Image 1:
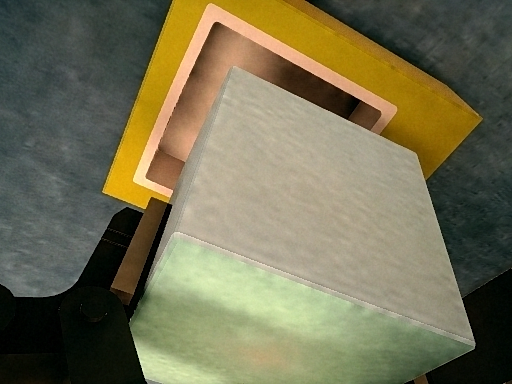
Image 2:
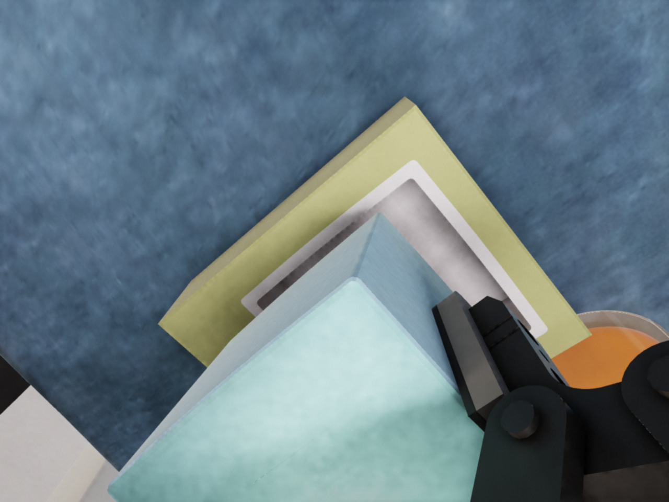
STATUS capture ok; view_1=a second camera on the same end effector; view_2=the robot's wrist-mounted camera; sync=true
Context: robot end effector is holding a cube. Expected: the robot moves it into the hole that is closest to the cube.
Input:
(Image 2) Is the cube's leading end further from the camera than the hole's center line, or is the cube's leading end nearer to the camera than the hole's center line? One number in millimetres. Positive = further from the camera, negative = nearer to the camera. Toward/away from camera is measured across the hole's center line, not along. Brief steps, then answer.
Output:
Image 2: leading end at (370, 355), hole at (393, 314)
Image 1: leading end at (279, 181), hole at (256, 147)
Let g be the gap along the axis, d the offset away from image 2's camera, and s the offset to the right in image 2
s ≈ -9.1 mm
In image 2 it looks 12.9 mm out along the axis: 0.51 g + 0.86 d + 0.04 s = 12.9
In image 1 it looks 12.7 mm out along the axis: 0.48 g - 0.43 d - 0.77 s = 12.7
Solving: g = 16.8 mm, d = 5.5 mm
Answer: 5.5
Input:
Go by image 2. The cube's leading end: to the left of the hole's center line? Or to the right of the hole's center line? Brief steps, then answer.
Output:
Leading end at (370, 355), hole at (393, 314)
Gap along the axis ≈ 17.0 mm
Pushed straight in, it lands at (369, 328)
Its miss has a component of 24.5 px to the left
Scale that way ≈ 2.71 px/mm
Offset = 24.5 / 2.71 = 9.0 mm
Answer: left
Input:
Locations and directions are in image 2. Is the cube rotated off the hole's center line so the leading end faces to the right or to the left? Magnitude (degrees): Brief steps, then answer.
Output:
Leading end at (370, 355)
50 mm back along its center line: (355, 458)
If it were straight, that would be at (375, 481)
The difference has a component of 16.9 px to the left
At about 4.24 px/mm, that's 16.9 / 4.24 = 4.0 mm
Its tail end leans asin(4.0 / 50) = 5° that way, so its leading end points to the right
Answer: 5° right
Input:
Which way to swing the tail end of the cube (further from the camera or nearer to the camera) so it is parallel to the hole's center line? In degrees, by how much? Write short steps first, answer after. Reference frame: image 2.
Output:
Leading end at (370, 355)
50 mm back along its center line: (355, 458)
If it were straight, that would be at (375, 481)
The difference has a component of 22.2 px nearer to the camera
At about 3.15 px/mm, that's 22.2 / 3.15 = 7.0 mm
Its tail end leans asin(7.0 / 50) = 8° that way, so its leading end points further from the camera
Answer: 8° further
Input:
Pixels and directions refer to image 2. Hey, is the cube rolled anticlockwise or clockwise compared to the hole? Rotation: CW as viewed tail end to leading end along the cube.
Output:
anticlockwise
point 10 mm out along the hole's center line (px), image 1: (256, 159)
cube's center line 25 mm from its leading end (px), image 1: (275, 229)
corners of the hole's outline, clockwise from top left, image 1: (212, 18), (383, 112), (287, 238), (143, 178)
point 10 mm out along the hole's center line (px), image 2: (395, 329)
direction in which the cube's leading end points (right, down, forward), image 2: [0.15, -0.26, 0.96]
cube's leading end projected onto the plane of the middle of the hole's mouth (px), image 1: (278, 159)
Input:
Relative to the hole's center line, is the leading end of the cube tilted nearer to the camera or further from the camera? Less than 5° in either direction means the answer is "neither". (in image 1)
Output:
nearer
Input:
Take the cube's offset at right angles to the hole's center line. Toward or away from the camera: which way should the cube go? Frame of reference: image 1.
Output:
Toward the camera
